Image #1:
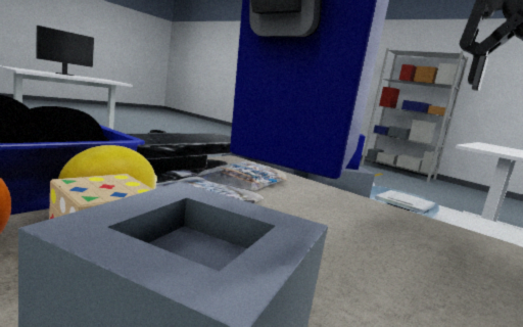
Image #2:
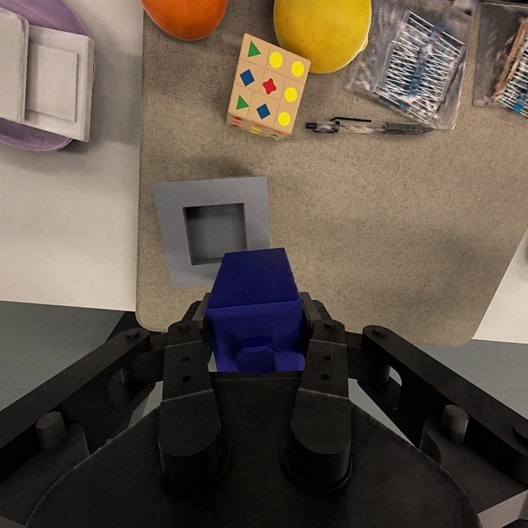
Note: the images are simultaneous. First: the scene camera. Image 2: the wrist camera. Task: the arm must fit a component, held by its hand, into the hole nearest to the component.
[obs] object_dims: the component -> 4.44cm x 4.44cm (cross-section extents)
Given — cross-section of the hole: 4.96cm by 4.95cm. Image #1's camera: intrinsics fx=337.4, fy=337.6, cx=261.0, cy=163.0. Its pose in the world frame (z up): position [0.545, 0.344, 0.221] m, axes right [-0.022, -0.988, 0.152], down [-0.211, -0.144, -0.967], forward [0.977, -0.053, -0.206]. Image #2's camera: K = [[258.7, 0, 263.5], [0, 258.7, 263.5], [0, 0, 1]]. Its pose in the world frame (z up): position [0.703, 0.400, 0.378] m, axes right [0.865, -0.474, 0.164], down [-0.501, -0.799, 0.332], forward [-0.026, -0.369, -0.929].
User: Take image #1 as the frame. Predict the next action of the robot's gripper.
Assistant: Swing the component's rear end 2 deg to the right and 8 deg away from the viewer, pivoting on its leading end. Roll it 2 deg clockwise, as seen from its rear end. Shift the component 36.3 mm to the left and 13.7 mm toward the viewer. Then slide it straight in.

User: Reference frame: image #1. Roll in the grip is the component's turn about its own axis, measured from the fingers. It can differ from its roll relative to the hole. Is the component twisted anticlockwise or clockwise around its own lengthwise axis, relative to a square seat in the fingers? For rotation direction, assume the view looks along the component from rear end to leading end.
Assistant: anticlockwise

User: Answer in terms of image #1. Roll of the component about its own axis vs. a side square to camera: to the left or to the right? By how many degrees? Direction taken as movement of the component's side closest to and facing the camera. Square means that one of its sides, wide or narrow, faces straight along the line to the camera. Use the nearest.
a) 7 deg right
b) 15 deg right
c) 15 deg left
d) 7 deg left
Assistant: c
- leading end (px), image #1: (297, 152)
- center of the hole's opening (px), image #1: (199, 226)
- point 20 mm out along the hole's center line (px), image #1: (205, 180)
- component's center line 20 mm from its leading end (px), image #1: (304, 106)
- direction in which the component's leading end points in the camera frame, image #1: [-0.11, 0.93, 0.34]
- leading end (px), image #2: (257, 277)
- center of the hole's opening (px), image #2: (217, 234)
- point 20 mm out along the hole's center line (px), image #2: (217, 240)
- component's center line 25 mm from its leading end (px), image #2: (257, 292)
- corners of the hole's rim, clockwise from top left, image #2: (181, 207), (244, 202), (249, 259), (191, 265)
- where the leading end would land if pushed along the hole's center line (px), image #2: (252, 262)
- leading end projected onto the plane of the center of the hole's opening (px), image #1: (284, 226)

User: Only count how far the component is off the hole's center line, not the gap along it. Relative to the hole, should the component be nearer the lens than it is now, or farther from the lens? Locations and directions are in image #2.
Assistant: Nearer

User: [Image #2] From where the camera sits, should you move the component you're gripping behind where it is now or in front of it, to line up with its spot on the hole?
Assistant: In front
